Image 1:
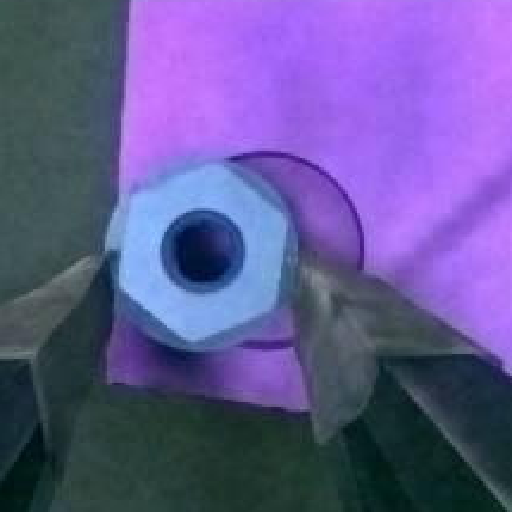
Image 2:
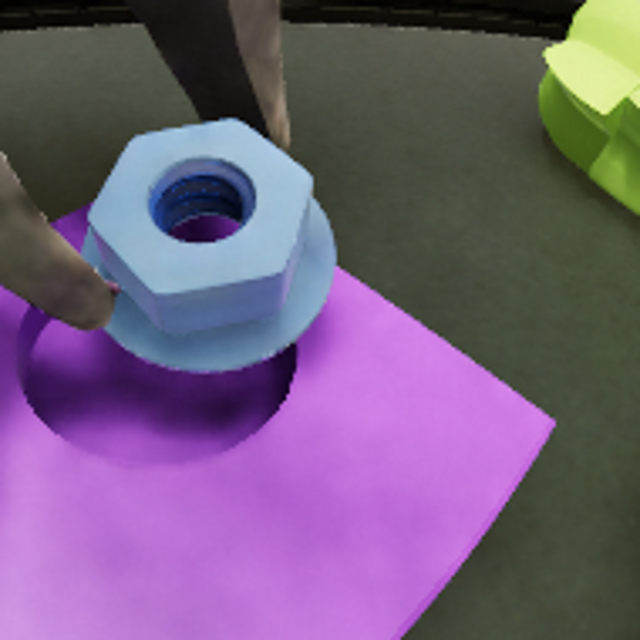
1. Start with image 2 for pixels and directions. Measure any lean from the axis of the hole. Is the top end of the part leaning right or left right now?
Left

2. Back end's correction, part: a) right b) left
a

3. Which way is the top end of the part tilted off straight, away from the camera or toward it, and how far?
Toward the camera, 13 degrees

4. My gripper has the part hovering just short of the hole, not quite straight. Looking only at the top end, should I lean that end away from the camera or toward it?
Away from the camera.

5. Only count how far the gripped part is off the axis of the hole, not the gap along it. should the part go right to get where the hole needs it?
no

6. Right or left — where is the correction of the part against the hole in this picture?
Left

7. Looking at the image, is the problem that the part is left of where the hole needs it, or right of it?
It's right of it.

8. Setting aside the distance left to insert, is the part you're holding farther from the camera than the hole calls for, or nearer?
Farther

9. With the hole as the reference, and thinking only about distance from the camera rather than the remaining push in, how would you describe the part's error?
Further from the camera than the target
